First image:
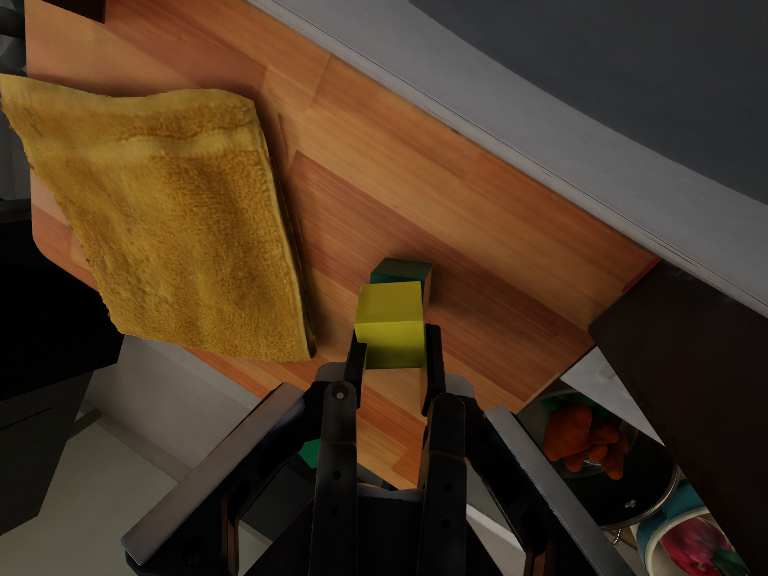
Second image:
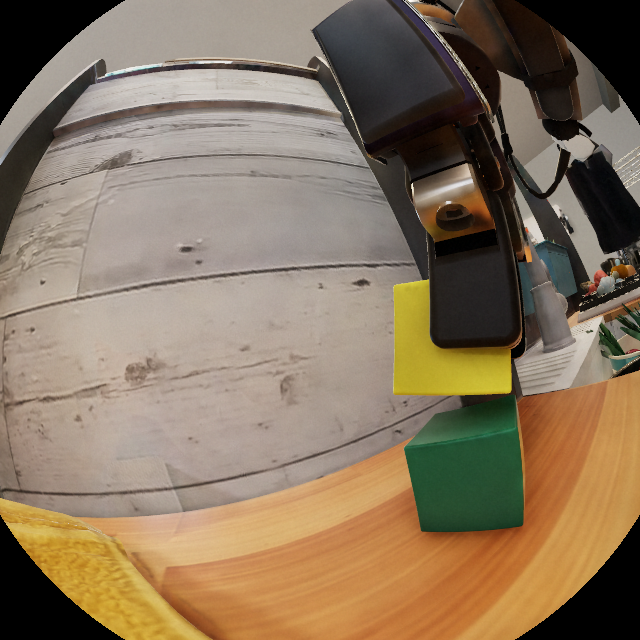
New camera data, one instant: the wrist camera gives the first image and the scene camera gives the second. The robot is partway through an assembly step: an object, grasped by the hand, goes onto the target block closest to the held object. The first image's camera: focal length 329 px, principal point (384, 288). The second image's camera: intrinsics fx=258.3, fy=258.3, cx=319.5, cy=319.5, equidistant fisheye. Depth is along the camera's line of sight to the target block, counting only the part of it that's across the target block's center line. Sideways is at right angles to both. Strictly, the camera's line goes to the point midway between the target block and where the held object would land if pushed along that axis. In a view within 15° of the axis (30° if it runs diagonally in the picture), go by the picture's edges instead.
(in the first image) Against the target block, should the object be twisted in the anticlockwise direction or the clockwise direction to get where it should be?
clockwise
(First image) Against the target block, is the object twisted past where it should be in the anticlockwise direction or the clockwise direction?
anticlockwise
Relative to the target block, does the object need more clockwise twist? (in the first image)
Yes.
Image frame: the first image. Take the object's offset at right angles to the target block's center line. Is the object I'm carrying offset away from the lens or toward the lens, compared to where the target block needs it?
It's offset toward the lens.
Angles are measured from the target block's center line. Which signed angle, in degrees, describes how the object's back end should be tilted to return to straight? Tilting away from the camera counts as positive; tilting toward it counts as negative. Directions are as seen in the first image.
-6°
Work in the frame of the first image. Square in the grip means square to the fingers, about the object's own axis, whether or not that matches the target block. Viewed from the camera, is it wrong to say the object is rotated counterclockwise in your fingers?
No
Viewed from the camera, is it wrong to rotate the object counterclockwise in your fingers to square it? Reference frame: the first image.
Yes
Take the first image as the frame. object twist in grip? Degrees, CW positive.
-11°
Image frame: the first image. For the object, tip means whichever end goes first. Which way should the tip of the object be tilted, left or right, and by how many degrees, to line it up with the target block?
Right, 17 degrees
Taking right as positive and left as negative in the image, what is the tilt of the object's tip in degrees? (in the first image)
-17°
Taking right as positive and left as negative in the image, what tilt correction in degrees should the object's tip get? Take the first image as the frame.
17°
